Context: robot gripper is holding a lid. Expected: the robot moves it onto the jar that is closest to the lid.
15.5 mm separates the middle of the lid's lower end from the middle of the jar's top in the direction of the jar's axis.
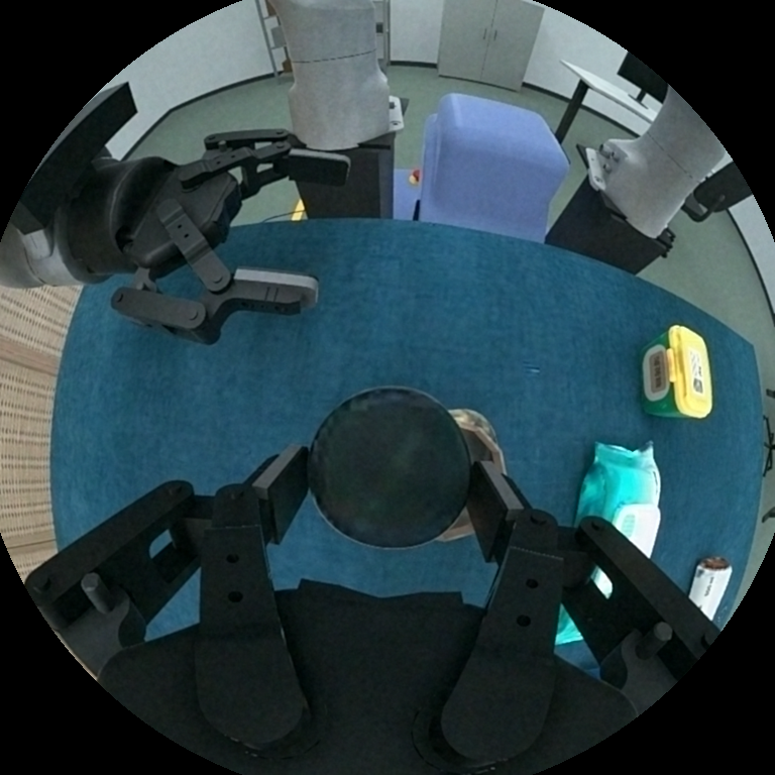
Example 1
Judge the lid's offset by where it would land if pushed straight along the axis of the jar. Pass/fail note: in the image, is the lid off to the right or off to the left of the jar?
Off to the left

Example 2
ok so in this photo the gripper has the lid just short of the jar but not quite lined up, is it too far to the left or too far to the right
too far to the left

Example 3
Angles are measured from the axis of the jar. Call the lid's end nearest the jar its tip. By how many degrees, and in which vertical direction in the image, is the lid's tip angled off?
16° up

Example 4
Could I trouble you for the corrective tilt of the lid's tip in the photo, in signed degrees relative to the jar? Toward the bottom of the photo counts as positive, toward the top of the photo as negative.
+16°

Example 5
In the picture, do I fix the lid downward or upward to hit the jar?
Fix it downward in the picture.

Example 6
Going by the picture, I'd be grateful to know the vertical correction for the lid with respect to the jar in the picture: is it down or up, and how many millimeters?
Down, 9.8 mm
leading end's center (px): (391, 466)
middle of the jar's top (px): (448, 482)
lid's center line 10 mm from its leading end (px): (391, 475)
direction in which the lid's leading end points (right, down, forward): [0.03, -0.09, 1.00]
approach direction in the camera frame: [0.01, 0.19, 0.98]
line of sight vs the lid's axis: 21°
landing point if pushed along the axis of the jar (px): (391, 463)
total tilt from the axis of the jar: 16°
